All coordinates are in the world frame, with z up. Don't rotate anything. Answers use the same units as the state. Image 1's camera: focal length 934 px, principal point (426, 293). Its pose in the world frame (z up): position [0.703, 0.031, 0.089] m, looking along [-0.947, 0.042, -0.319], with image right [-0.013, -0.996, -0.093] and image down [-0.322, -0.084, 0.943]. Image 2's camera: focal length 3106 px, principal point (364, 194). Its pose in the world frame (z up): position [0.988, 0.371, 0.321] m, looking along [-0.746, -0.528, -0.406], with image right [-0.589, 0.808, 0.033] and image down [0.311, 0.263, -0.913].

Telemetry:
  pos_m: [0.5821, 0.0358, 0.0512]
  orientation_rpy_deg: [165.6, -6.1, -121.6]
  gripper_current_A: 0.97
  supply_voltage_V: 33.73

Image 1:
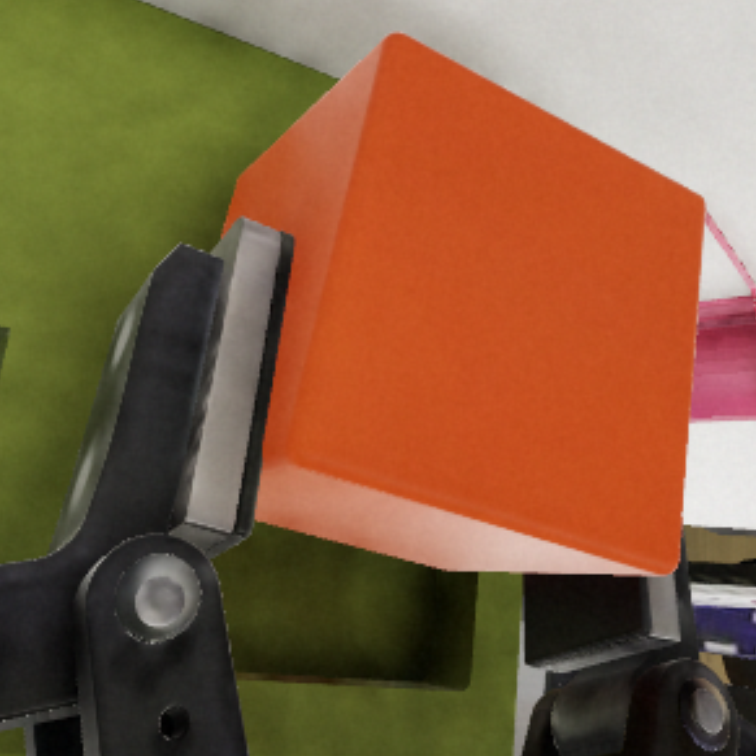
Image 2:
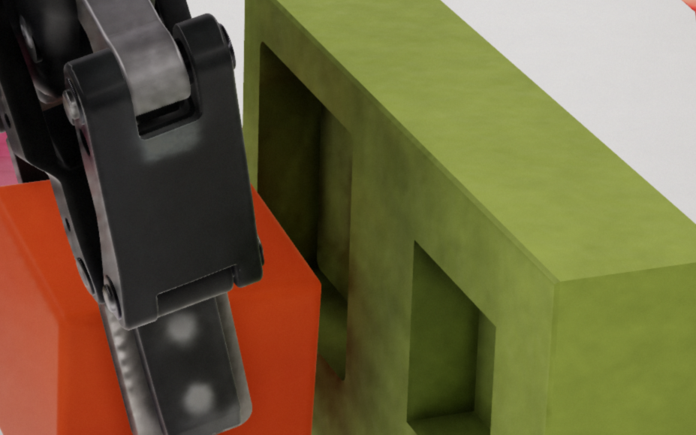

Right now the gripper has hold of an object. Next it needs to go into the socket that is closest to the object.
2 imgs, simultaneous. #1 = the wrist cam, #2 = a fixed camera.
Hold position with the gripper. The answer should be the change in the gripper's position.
[0.0000, 0.0000, 0.0000]
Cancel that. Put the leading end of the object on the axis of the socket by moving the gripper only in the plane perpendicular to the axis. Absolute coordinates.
[0.5774, 0.0284, 0.0711]
